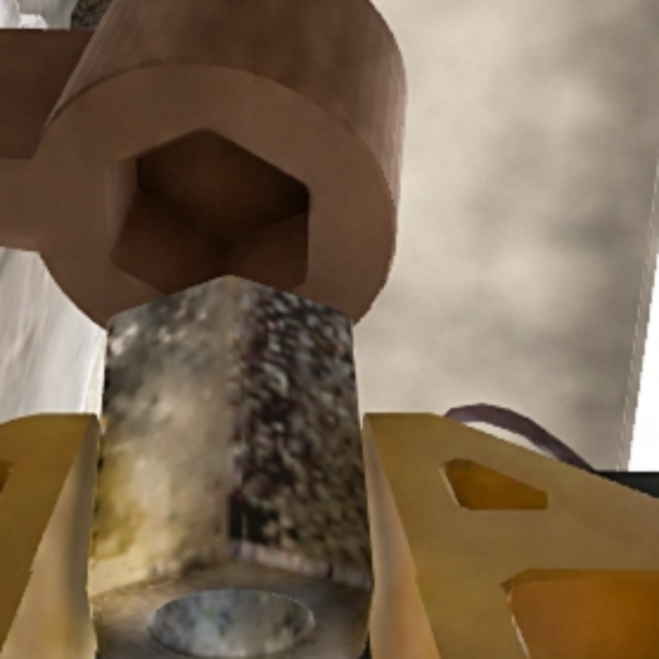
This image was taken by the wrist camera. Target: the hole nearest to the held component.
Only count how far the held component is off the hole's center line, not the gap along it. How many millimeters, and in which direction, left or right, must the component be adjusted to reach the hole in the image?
4 mm, left

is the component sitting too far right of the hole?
yes

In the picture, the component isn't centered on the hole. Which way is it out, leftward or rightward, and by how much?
Rightward, 4 mm

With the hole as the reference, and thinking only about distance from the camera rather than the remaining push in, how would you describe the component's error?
Closer to the camera than the target

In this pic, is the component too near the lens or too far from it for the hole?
Too near

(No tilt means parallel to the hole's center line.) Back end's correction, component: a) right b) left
b

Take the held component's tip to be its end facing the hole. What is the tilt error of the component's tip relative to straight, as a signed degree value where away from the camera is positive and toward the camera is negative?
-13°
